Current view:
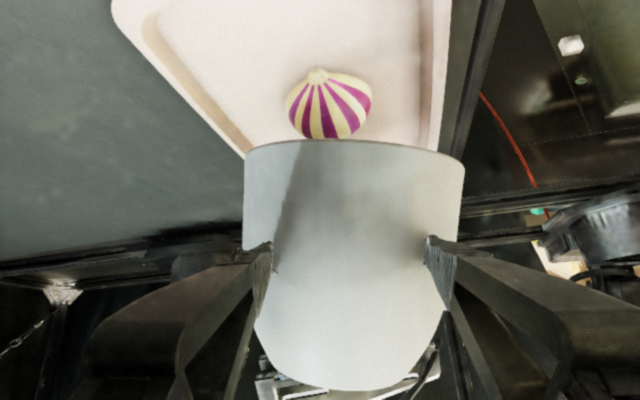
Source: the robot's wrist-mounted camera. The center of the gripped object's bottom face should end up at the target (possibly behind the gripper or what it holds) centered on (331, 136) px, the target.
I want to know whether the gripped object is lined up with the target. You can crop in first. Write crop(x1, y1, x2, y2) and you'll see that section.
crop(150, 60, 480, 390)
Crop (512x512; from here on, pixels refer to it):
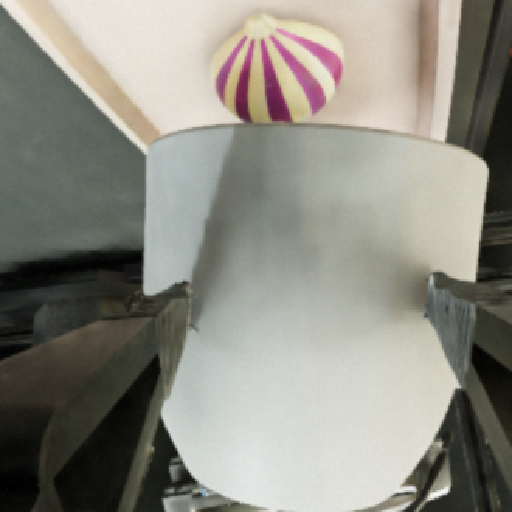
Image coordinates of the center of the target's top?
(281, 118)
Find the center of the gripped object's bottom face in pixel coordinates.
(312, 166)
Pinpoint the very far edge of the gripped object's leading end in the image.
(317, 193)
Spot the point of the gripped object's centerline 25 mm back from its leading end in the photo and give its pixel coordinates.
(308, 231)
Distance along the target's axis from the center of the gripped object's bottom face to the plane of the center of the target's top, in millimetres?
23 mm
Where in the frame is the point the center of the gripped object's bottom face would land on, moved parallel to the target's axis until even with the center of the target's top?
(307, 115)
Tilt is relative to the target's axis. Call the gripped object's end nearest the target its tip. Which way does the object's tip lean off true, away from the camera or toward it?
Toward
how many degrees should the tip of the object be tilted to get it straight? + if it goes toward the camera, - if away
-16°
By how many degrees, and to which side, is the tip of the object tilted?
9° to the right
